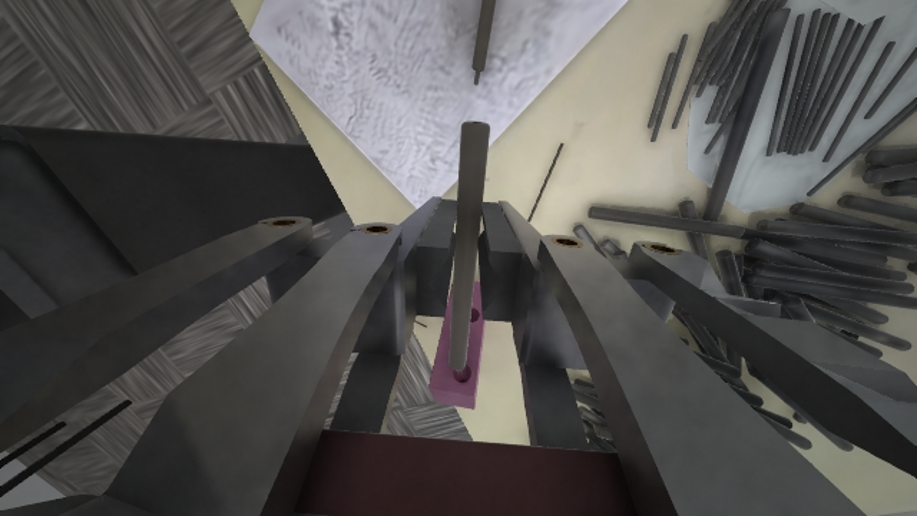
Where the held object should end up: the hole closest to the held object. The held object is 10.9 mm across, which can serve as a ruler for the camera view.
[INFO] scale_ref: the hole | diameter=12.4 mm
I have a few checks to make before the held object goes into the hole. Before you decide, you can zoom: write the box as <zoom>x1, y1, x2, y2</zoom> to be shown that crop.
<zoom>390, 270, 540, 420</zoom>
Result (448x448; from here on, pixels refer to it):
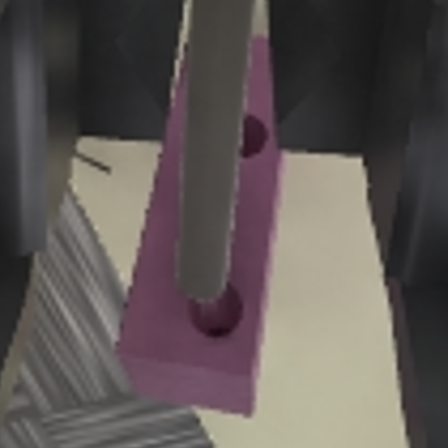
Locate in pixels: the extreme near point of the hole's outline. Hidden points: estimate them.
[220, 337]
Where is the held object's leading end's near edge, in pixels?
[205, 305]
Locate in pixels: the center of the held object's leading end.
[200, 282]
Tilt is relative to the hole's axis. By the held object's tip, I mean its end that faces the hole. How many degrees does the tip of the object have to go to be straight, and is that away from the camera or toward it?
19°, away from the camera
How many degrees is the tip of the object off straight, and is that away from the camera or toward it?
19°, toward the camera
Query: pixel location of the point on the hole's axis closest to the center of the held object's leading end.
[212, 287]
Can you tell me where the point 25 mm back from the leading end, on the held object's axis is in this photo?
[207, 200]
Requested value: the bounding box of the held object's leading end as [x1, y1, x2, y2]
[175, 261, 226, 305]
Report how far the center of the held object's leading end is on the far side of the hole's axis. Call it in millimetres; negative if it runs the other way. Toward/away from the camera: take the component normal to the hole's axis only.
1
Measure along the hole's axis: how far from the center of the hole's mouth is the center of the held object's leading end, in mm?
Can't tell exactly from this far: probably 3 to 24 mm. A closer look would help.
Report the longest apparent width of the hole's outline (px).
58
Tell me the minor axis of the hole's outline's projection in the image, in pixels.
55
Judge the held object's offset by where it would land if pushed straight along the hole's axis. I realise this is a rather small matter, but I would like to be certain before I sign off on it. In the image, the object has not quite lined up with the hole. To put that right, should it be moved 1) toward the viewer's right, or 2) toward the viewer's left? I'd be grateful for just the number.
1
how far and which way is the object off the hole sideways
2 mm left
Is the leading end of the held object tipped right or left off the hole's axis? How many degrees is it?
9° left
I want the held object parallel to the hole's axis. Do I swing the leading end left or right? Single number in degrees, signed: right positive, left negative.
9
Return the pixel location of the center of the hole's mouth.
[215, 308]
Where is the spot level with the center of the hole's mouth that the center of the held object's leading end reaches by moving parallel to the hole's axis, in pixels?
[204, 304]
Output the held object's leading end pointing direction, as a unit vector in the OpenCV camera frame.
[-0.05, 0.85, 0.52]
